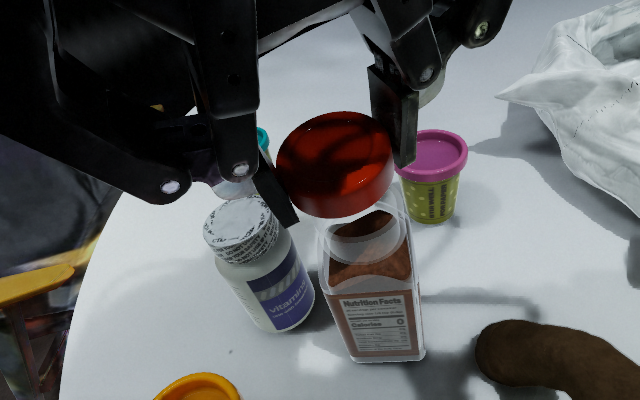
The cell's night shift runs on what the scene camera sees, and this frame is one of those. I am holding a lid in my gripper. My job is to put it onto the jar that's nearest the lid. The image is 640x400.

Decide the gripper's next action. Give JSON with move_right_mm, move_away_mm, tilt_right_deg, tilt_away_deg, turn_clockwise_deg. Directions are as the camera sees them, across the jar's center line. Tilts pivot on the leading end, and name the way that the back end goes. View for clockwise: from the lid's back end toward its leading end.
{"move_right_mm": 3.7, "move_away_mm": -5.9, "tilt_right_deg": 2, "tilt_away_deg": 10, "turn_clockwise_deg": 0}
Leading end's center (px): (338, 173)
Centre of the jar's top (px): (356, 206)
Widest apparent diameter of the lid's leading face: 111 px
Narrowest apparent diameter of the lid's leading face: 82 px
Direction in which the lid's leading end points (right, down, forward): [0.24, 0.59, 0.77]
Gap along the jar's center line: 14.5 mm
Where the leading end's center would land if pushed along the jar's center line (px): (345, 199)
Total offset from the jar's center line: 7.0 mm
